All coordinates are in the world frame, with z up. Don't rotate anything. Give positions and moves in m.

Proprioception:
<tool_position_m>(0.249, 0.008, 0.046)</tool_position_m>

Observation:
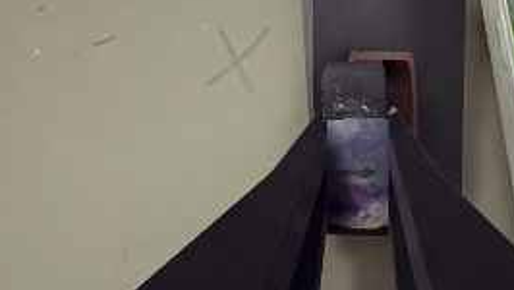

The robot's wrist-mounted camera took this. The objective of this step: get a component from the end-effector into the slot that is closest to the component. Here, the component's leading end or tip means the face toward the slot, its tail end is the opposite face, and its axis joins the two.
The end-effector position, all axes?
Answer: (0.249, 0.008, 0.046)
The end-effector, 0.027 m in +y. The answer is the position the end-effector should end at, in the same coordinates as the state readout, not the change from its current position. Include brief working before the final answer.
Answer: Now at (0.249, 0.008, 0.046)
Move by (0.000, 0.027, 0.000)
x: 0.249 + 0.000 = 0.249
y: 0.008 + 0.027 = 0.035
z: 0.046 + 0.000 = 0.046
=> (0.249, 0.035, 0.046)
